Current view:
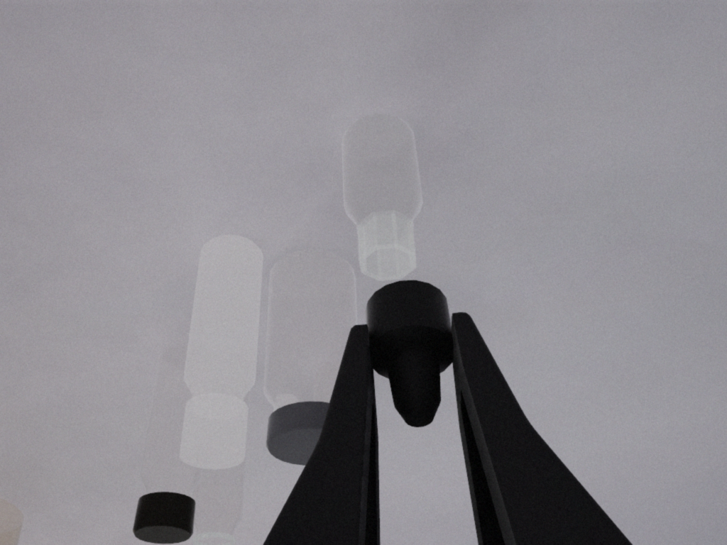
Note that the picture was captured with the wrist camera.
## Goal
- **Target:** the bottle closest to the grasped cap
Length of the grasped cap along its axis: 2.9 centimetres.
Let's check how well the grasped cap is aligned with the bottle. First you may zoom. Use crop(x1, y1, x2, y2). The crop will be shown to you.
crop(250, 210, 520, 480)
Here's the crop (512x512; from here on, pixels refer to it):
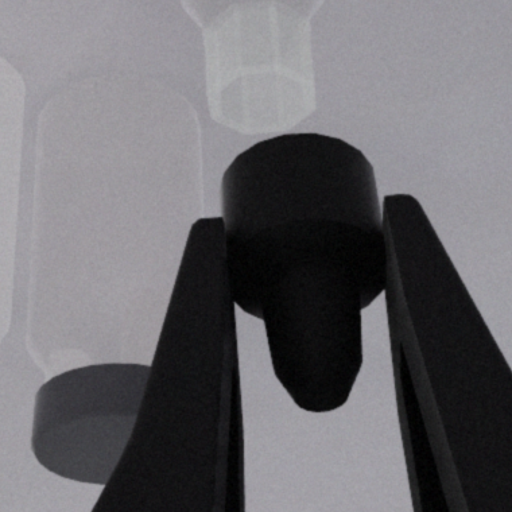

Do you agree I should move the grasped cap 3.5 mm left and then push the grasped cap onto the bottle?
No. Swing the grasped cap's tail end 8° away from the camera, pivoting on its leading end. Then make that move, and push it straight on.
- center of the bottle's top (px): [261, 101]
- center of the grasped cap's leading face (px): [297, 188]
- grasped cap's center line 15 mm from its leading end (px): [307, 288]
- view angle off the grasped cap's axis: 47°

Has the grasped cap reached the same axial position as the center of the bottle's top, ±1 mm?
no
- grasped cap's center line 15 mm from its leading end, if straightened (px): [308, 299]
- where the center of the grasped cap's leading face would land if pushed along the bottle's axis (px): [289, 100]
